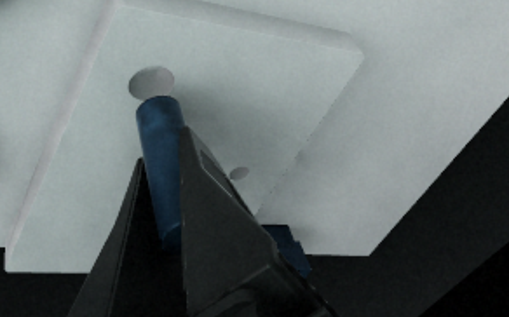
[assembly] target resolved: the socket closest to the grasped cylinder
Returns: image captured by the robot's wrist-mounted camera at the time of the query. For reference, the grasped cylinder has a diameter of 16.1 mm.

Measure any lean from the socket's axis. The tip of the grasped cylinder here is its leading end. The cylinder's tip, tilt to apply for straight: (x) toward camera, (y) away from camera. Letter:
x

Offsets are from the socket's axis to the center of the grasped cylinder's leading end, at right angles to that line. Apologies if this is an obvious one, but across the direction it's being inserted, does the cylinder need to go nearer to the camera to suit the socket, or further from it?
further

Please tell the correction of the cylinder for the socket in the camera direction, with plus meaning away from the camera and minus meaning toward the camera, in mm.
+1.6 mm

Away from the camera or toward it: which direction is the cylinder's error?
Toward the camera.
